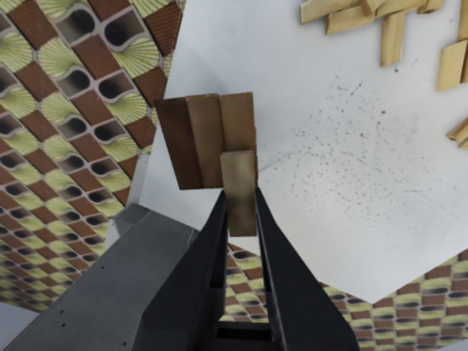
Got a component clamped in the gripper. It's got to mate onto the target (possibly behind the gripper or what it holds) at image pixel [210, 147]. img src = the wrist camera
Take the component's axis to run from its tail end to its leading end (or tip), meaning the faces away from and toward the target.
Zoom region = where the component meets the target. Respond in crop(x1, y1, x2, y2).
crop(120, 70, 380, 330)
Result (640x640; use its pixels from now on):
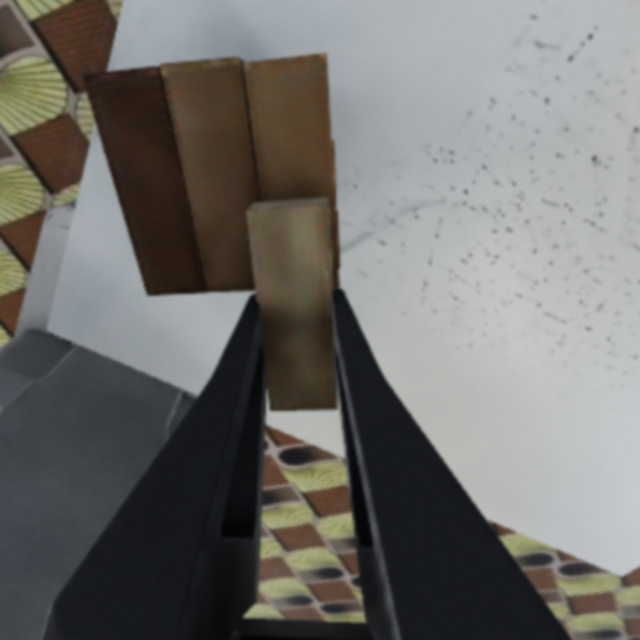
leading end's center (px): (297, 301)
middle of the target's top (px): (221, 190)
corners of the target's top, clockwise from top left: (157, 63), (239, 51), (272, 290), (208, 295)
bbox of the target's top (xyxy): [157, 51, 272, 295]
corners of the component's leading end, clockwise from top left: (253, 202), (328, 196), (335, 385), (273, 386)
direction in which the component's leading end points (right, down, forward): [0.07, -0.33, 0.94]
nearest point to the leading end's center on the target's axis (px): (217, 194)
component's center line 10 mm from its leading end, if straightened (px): (297, 318)
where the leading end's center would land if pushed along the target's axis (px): (298, 293)

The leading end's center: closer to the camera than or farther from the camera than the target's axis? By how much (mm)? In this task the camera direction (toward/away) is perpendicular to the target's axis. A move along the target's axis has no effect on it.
26 mm farther

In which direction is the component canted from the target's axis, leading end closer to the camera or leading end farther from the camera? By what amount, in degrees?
4° farther

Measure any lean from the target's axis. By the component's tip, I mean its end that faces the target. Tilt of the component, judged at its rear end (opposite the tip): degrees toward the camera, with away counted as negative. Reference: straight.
4°

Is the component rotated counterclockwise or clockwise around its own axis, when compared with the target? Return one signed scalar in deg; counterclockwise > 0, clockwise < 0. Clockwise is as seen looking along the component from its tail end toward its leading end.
-1

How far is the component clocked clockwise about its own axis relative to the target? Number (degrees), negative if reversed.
1

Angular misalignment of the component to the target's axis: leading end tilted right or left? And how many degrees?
1° right

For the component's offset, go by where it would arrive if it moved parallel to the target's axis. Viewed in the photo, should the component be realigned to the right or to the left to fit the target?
Left

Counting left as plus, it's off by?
-34 mm
